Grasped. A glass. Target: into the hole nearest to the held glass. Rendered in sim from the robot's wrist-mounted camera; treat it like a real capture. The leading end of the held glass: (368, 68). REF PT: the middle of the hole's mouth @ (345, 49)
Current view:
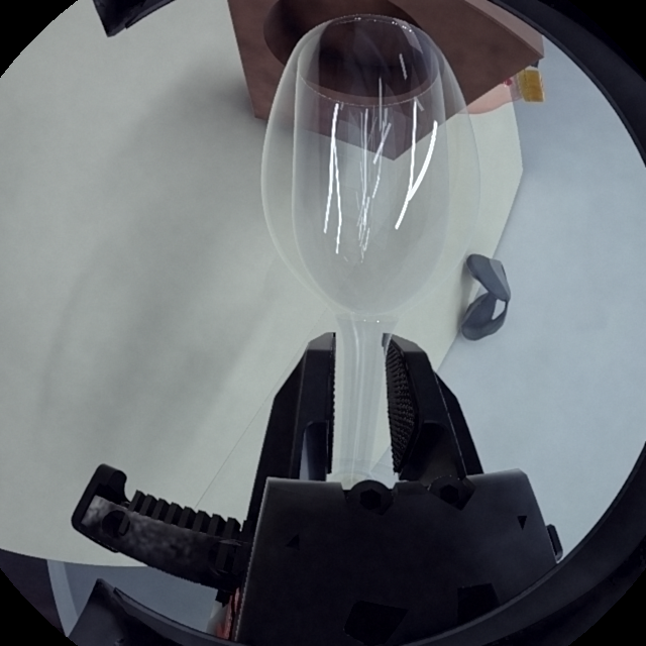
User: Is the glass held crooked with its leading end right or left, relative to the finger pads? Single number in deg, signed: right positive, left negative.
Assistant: 1
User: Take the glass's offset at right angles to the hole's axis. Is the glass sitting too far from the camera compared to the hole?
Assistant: No
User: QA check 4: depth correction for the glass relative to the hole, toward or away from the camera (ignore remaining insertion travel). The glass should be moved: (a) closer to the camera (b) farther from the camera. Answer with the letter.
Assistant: b
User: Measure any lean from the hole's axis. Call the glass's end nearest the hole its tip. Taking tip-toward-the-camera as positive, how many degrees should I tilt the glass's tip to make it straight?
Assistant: 6 degrees
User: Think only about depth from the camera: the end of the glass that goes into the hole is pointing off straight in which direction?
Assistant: Away from the camera
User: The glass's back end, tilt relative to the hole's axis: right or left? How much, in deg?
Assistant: right, 14 degrees
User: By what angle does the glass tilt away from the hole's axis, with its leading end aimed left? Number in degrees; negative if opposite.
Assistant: 14
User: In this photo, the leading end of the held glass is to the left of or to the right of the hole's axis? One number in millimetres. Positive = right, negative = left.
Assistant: 11.0
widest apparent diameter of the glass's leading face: 153 px
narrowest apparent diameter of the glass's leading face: 94 px
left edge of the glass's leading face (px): (291, 58)
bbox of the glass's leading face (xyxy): [291, 13, 444, 107]
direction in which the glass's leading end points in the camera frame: [0.04, -0.99, -0.15]
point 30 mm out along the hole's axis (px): (323, 101)
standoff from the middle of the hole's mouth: 8.5 mm
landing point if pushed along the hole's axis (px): (373, 54)
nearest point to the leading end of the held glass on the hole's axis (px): (339, 62)
